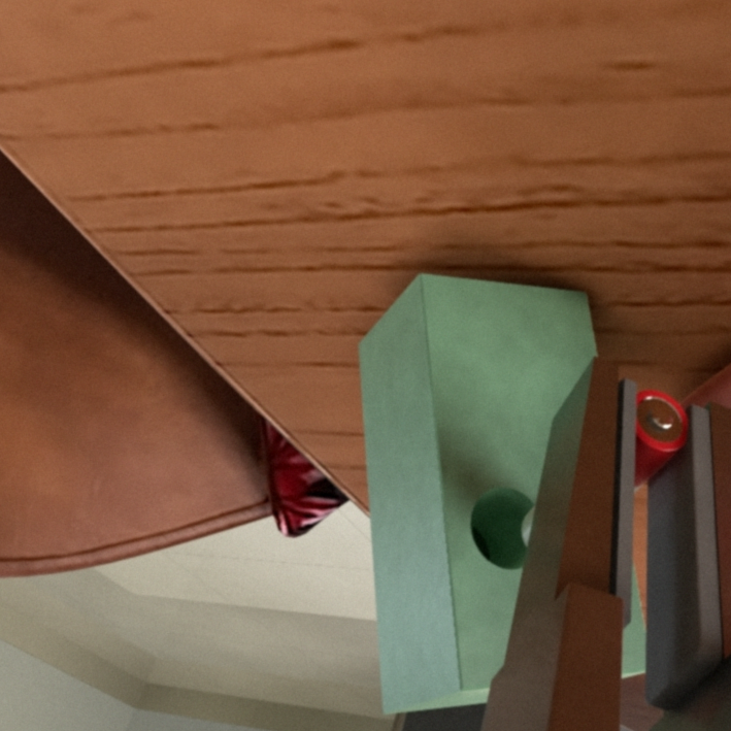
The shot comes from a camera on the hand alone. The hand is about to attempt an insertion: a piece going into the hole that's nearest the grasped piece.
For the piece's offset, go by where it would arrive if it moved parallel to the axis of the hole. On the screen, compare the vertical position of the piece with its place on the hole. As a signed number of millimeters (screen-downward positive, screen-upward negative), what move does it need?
-4.4 mm
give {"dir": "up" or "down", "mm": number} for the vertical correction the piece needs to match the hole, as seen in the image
{"dir": "up", "mm": 4.4}
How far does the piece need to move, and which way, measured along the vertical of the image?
4.4 mm toward the top
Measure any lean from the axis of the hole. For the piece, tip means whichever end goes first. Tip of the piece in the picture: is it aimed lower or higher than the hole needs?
lower
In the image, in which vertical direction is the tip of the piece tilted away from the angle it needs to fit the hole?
Down
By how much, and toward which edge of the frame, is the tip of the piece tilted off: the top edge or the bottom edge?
10° toward the bottom edge
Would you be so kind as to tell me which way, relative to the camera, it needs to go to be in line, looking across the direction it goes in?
Toward the camera
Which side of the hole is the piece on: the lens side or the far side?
the far side
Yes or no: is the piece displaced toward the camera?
No
